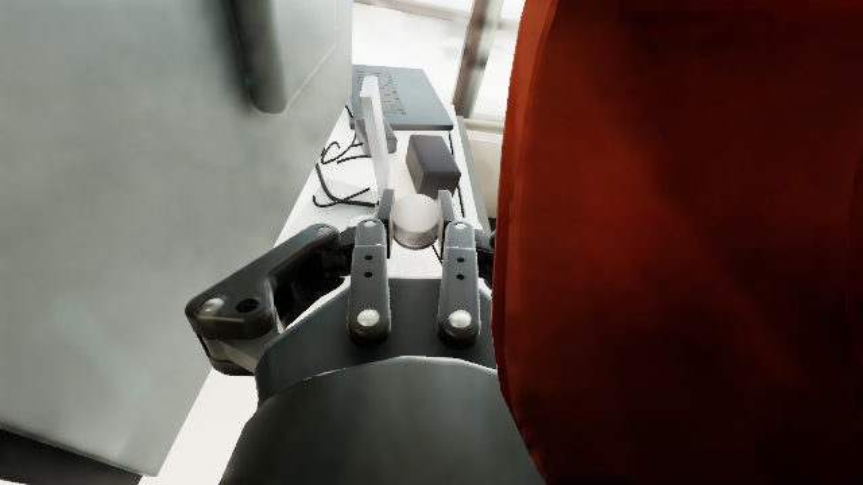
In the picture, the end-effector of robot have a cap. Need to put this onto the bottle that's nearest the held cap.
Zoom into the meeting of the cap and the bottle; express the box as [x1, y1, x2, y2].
[360, 180, 500, 320]
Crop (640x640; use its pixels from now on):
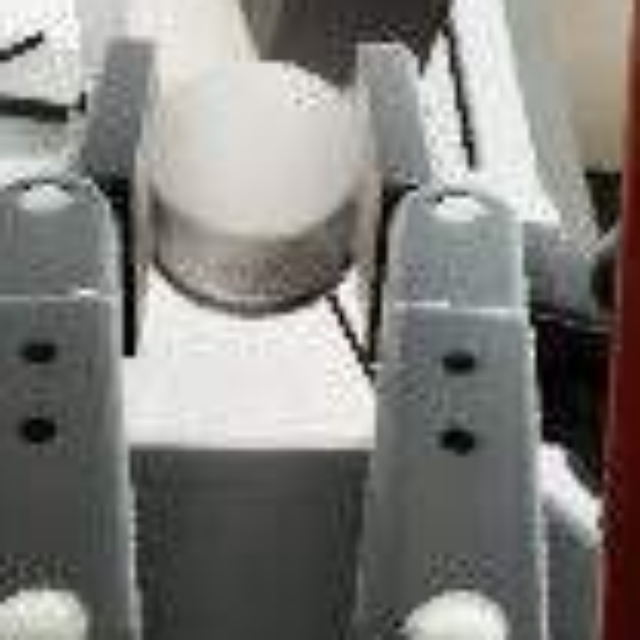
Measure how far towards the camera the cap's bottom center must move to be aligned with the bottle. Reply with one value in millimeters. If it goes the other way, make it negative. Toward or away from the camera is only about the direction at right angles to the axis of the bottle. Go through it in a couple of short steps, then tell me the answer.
Bottom at [252, 224], bottle at [217, 406]
Gap along the axis ≈ 35.4 mm
Pushed straight on, it lands at [217, 405]
Its miss has a component of 1.0 px further from the camera
Scale that way ≈ 5.6 px/mm
Offset = 1.0 / 5.6 = 0.2 mm
Answer: 0.2
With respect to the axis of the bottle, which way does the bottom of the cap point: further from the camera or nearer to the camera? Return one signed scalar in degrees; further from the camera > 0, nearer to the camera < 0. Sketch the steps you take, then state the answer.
If it were straight, the cap would be seen about 46° from end-on
It's seen about 34° from end-on
Its top leans 46 - 34 = 12° nearer to the camera, so its bottom points further from the camera
Answer: 12
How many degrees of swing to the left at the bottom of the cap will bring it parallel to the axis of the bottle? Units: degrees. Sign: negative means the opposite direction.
5
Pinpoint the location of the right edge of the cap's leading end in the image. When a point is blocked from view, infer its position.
[363, 241]
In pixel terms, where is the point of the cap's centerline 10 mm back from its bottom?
[254, 176]
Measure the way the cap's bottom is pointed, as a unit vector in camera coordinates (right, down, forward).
[-0.06, 0.52, 0.85]
